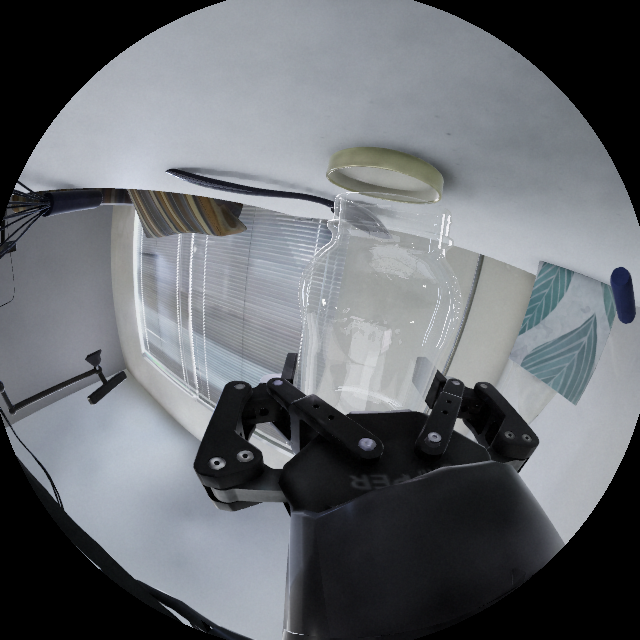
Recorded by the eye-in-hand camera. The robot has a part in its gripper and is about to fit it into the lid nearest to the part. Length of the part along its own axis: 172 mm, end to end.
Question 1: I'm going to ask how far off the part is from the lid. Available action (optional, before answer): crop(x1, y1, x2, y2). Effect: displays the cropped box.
crop(250, 80, 620, 450)
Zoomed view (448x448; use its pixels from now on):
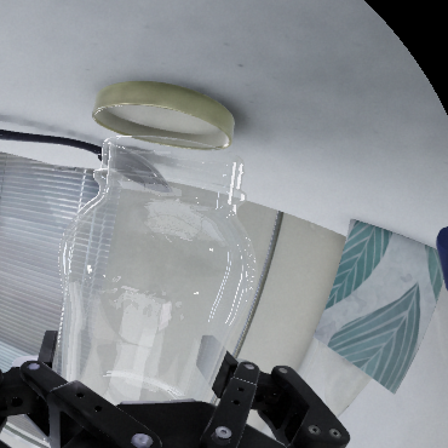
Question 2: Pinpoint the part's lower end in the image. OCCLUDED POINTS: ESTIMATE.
(174, 149)
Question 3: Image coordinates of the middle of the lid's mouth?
(161, 130)
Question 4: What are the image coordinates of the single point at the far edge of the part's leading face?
(171, 156)
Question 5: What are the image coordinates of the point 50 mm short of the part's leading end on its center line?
(159, 263)
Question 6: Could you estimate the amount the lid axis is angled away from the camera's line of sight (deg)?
74°
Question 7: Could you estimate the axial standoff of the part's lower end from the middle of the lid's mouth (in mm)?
11.3 mm
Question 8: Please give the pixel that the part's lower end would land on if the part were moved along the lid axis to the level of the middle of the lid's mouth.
(178, 124)
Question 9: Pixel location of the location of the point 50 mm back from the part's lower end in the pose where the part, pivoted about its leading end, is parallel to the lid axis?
(151, 263)
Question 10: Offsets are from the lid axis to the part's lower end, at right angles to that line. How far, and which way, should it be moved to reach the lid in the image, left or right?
6.6 mm left
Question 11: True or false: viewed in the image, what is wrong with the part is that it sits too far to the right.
True
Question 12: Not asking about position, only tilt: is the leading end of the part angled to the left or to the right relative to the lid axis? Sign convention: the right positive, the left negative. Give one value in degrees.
-4
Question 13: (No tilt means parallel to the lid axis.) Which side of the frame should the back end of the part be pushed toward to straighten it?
Left
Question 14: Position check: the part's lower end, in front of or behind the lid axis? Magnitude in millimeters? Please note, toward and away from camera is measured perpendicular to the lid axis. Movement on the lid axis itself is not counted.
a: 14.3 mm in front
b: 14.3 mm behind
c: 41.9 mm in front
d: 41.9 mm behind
a
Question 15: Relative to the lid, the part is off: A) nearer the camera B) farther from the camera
A
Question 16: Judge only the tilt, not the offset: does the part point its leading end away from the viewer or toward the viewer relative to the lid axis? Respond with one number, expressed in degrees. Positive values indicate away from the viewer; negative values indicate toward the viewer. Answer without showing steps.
-4
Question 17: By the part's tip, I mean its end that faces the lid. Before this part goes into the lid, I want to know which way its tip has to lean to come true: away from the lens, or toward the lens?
Away from the lens
